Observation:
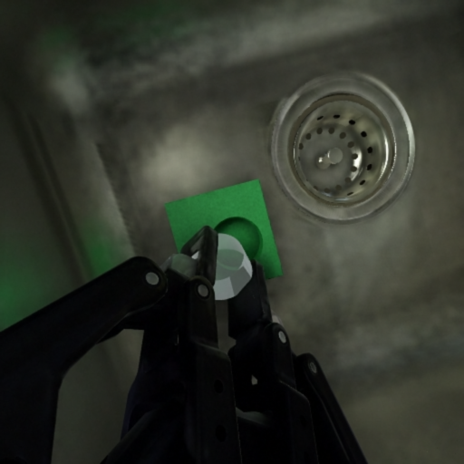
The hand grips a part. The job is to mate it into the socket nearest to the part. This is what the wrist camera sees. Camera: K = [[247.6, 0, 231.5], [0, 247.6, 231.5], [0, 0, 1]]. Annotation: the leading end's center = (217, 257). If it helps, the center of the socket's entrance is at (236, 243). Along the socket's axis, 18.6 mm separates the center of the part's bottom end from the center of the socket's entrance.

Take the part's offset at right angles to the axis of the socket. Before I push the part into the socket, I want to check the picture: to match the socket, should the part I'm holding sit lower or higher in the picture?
higher

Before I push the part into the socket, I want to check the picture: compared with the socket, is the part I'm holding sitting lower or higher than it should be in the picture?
lower

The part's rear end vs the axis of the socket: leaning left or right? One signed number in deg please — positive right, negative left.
8

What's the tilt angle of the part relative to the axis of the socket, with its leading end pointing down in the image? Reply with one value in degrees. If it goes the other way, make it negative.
-21

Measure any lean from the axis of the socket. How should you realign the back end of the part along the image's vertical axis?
Tilt it up

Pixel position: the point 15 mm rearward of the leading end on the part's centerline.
(222, 273)

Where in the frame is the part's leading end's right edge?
(243, 255)

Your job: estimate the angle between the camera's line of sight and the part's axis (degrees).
31 degrees

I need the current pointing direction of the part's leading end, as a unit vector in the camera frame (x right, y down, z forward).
[-0.21, -0.41, 0.89]

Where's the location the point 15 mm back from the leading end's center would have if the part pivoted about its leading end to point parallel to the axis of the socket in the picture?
(218, 263)

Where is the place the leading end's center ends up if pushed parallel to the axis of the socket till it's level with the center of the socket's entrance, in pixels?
(216, 252)

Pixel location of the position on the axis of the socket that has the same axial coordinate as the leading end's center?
(239, 247)
